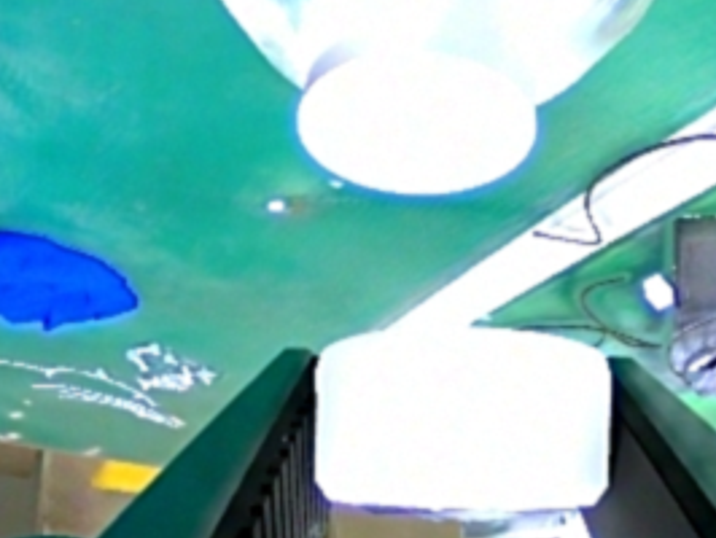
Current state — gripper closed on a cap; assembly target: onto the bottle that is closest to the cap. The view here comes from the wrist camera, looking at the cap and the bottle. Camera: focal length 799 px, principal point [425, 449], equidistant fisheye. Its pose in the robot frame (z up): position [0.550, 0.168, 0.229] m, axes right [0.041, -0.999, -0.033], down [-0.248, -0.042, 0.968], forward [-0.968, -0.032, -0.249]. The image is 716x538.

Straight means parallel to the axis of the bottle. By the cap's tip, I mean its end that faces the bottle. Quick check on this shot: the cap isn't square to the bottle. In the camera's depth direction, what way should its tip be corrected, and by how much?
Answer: Away from the camera, 8°
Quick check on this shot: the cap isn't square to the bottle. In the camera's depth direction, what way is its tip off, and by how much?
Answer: Toward the camera, 8°
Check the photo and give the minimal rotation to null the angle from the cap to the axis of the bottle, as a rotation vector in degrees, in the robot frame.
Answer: [-1, 8, 0]
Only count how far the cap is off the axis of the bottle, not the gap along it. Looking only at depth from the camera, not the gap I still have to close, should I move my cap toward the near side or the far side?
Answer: Toward the near side.
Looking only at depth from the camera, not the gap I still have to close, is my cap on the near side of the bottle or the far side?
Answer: It's on the far side.
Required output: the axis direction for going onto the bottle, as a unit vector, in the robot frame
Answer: [0.00, 0.00, -1.00]
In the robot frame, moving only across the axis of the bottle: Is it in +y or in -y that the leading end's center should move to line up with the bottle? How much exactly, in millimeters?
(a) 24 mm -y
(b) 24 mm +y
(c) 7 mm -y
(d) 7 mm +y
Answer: d
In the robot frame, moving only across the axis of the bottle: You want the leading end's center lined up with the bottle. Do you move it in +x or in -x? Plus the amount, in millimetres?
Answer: +x, 9 mm
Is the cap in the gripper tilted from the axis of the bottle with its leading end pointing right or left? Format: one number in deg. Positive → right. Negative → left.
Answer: 0
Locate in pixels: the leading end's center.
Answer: [463, 363]
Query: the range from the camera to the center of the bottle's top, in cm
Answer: 10.4 cm
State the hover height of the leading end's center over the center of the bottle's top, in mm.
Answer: 28 mm
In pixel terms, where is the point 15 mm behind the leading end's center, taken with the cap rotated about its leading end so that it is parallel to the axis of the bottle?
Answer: [461, 482]
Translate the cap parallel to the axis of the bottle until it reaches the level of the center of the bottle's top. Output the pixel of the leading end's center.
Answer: [466, 171]
